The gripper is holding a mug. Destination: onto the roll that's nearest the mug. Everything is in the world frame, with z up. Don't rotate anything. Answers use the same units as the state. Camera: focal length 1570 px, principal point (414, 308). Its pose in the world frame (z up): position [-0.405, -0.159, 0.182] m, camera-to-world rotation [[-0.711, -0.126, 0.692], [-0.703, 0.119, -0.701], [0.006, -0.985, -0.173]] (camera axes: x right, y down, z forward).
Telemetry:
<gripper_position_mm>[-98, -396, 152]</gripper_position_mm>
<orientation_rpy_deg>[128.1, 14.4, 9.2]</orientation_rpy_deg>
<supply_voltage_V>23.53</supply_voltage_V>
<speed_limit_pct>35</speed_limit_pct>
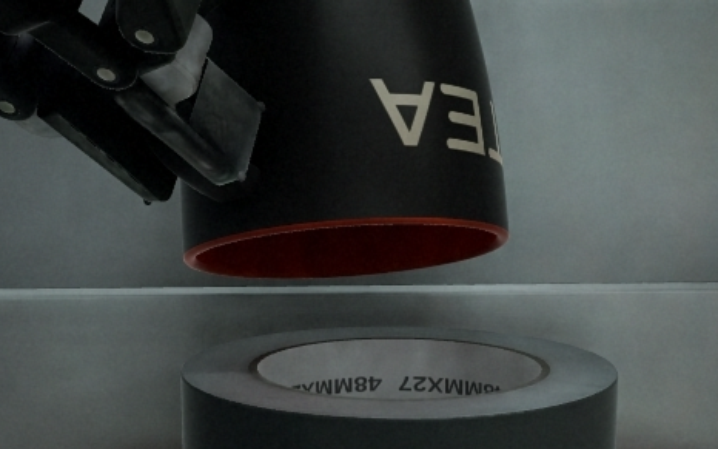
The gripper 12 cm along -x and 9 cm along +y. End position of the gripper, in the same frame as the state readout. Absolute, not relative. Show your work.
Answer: Now at [-98, -396, 152]
Move by [-120, 90, 0]
x: -98 - 120 = -218
y: -396 + 90 = -306
z: 152 + 0 = 152
Answer: [-218, -306, 152]
